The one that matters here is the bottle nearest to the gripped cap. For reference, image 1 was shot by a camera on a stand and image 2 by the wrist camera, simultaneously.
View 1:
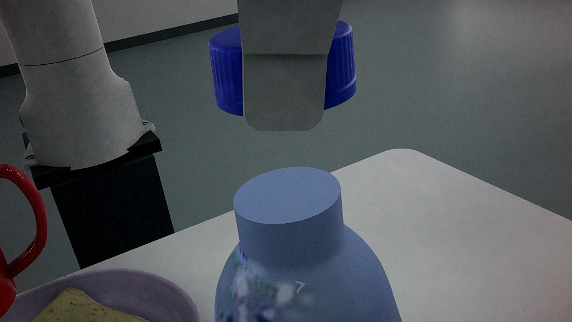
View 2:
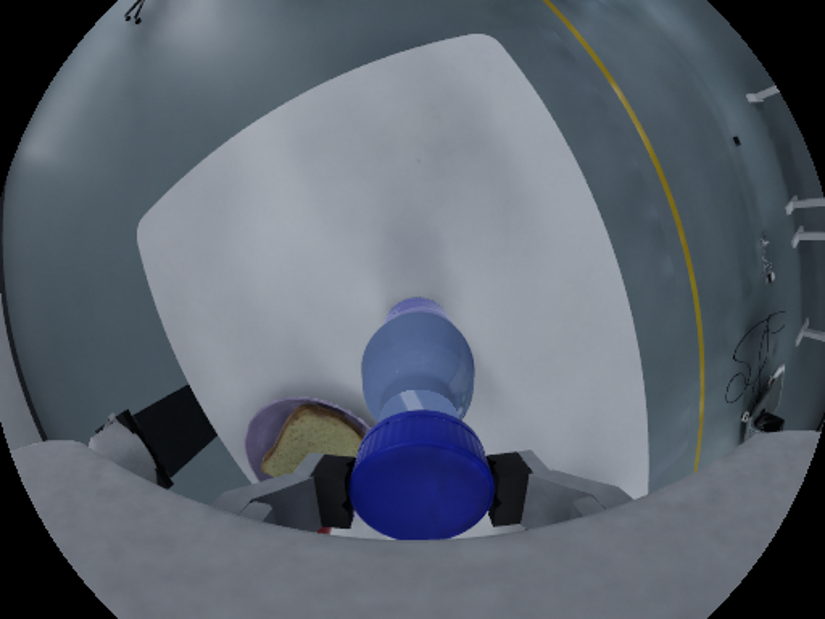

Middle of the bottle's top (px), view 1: (287, 192)
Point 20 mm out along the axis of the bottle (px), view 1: (278, 134)
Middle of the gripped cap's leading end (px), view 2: (421, 464)
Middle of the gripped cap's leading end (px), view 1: (285, 93)
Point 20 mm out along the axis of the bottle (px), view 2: (420, 452)
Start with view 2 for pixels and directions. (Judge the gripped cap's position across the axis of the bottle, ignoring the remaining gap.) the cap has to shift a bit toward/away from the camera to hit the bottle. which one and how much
away, 3.8 mm
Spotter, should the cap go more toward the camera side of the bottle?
No
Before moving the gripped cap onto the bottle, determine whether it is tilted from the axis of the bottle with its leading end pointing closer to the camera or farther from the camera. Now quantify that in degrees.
Farther, 2°
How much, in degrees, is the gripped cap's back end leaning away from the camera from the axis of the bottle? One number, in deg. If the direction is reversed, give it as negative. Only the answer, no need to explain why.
-2
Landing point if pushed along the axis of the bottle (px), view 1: (298, 190)
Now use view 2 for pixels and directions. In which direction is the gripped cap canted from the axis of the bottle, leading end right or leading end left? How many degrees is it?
Right, 1°
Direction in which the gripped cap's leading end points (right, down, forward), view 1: [0.09, 0.90, 0.43]
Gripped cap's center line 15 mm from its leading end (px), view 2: (421, 494)
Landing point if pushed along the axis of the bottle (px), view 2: (419, 418)
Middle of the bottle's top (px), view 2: (419, 425)
